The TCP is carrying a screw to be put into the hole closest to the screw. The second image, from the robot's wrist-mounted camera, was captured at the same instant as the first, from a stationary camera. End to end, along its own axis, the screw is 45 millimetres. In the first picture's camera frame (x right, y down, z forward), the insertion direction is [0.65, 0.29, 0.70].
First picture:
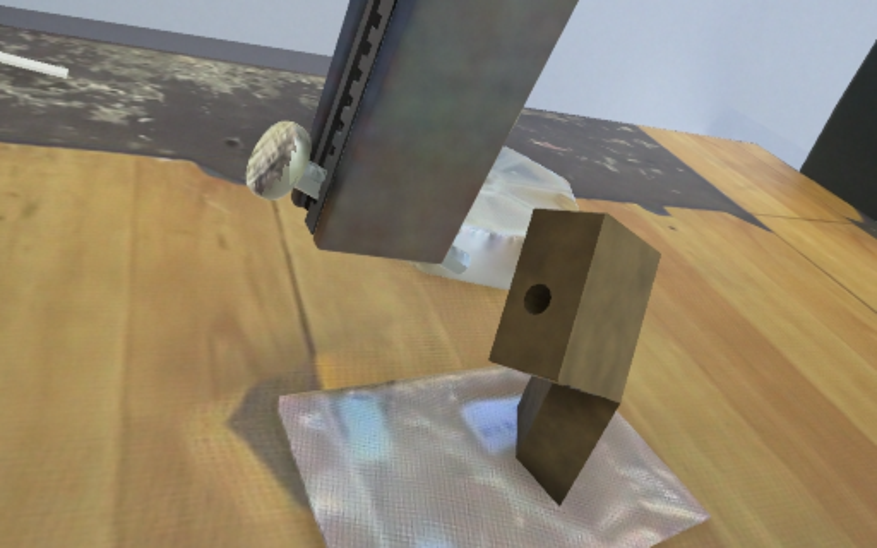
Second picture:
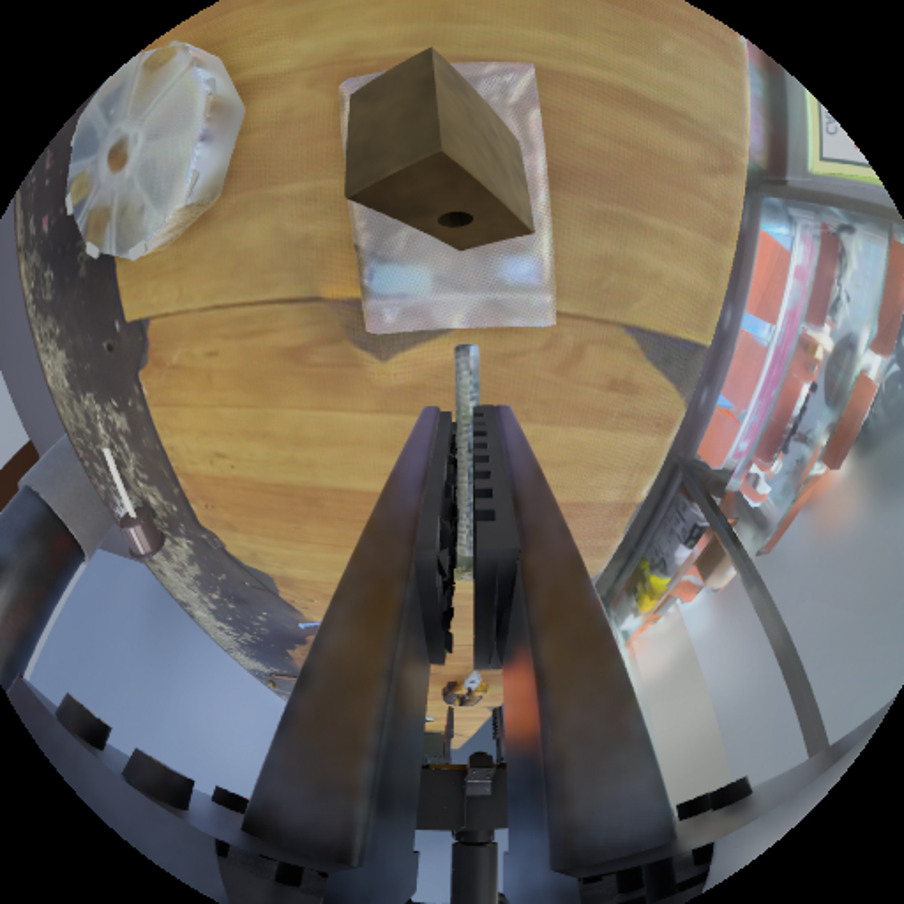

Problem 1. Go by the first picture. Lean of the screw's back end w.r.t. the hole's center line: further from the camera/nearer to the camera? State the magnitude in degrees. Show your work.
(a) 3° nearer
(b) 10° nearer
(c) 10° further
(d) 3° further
If it were straight, the screw would be seen about 44° from end-on
It's seen about 47° from end-on
Its back end leans 47 - 44 = 3° further from the camera, so its leading end points nearer to the camera
Final answer: d

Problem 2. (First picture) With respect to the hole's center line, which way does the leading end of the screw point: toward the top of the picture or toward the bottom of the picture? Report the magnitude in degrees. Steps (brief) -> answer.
Leading end at (462, 263)
30 mm back along its center line: (345, 198)
If it were straight, that would be at (346, 207)
The difference has a component of 7.9 px toward the top of the picture
At about 6.14 px/mm, that's 7.9 / 6.14 = 1.3 mm
Its back end leans asin(1.3 / 30) = 2° that way, so its leading end points toward the bottom of the picture
Final answer: 2° down

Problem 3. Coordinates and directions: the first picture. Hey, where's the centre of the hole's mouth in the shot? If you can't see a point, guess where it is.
(537, 299)

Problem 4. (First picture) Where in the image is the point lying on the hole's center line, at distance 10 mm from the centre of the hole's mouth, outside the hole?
(511, 286)

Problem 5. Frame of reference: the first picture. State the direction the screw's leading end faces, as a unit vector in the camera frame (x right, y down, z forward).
[0.66, 0.35, 0.67]

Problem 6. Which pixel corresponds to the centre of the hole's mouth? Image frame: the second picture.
(455, 219)

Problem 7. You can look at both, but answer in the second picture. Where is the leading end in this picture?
(466, 345)

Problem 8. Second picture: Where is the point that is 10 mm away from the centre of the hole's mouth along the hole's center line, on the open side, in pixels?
(459, 263)

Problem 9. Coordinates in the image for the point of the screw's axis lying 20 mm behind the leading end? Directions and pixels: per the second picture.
(467, 450)

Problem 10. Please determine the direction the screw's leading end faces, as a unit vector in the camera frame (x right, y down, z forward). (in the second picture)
[-0.01, -0.99, -0.16]

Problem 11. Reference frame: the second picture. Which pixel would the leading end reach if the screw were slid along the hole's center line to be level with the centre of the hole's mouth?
(456, 220)

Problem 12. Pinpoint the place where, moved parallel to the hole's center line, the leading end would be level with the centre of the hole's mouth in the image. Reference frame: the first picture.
(537, 300)
